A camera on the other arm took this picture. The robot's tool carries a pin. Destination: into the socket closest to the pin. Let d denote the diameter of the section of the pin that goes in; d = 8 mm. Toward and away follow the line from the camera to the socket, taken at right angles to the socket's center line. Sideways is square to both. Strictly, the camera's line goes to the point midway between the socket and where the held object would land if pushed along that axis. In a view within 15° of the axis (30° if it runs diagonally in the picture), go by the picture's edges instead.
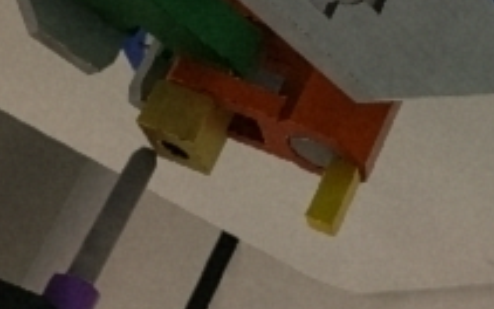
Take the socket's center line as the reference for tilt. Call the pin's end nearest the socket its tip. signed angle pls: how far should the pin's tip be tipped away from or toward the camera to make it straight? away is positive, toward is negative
-16.1°
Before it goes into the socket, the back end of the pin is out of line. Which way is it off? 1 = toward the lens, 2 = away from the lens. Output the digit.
1
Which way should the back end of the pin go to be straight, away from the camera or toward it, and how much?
Away from the camera, 16.1 degrees.
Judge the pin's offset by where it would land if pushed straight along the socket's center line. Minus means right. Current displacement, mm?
6 mm
